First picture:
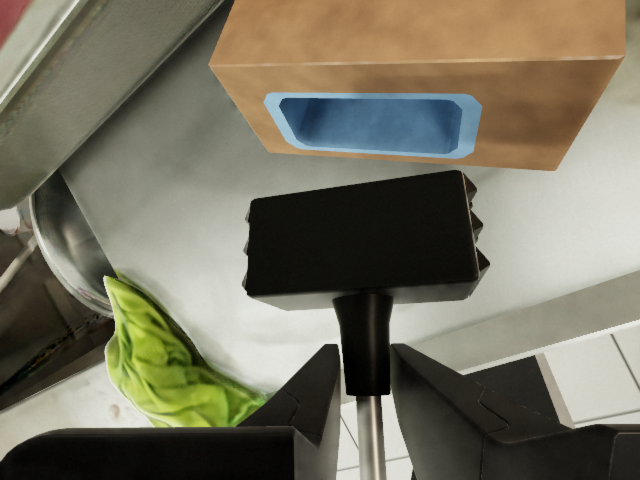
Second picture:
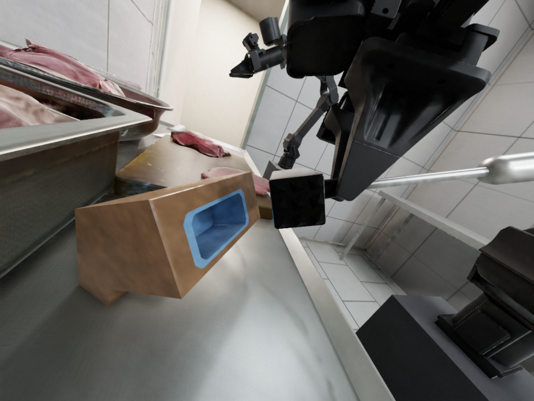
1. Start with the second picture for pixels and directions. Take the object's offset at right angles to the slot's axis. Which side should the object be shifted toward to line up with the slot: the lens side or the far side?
the lens side

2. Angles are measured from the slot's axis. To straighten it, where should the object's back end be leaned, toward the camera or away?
It should be leaned toward the camera.

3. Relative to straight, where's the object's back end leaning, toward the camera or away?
It's leaning away from the camera.

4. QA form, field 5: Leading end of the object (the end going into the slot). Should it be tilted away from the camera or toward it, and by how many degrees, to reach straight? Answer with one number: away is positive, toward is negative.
15°

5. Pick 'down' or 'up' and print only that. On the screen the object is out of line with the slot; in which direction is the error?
up

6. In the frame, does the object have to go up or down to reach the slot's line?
It has to go down in the frame.

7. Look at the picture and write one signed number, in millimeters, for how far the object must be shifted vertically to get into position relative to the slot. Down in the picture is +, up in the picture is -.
+16.5 mm
